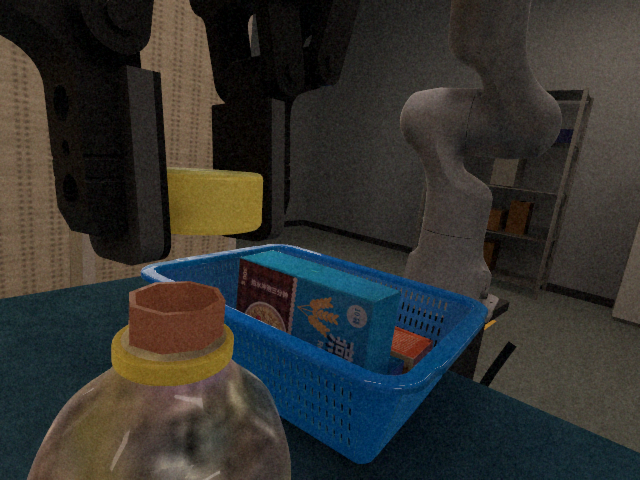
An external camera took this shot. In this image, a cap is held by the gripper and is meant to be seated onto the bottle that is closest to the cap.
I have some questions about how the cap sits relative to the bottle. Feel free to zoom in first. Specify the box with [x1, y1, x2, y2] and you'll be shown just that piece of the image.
[80, 180, 290, 390]
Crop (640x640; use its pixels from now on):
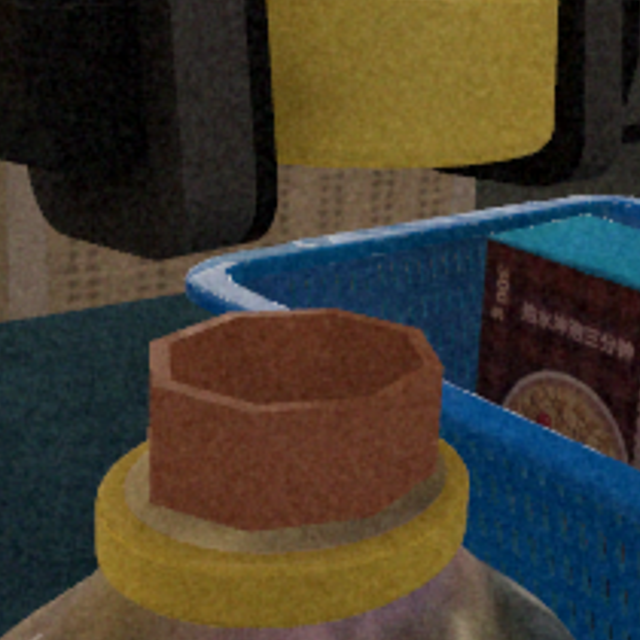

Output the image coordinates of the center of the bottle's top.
(297, 354)

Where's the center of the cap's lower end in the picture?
(371, 139)

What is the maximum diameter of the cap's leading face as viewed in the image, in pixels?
380

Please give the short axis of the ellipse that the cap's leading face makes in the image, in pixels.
58

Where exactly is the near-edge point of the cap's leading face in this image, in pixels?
(374, 172)

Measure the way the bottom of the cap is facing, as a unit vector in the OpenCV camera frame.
[-0.07, 0.98, 0.18]

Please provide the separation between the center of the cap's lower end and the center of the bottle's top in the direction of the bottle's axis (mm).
19

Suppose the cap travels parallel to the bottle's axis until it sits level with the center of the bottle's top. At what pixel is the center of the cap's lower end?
(359, 359)

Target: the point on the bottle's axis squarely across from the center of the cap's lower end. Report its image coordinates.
(307, 133)

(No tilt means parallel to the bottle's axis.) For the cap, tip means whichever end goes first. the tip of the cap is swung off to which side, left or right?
right

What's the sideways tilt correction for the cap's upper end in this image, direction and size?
Right, 2°

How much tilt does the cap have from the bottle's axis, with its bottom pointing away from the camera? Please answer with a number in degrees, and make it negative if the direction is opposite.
-2

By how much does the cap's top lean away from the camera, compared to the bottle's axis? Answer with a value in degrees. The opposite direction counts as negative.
2

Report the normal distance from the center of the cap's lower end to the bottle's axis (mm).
5

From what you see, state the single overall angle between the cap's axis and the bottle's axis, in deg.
3
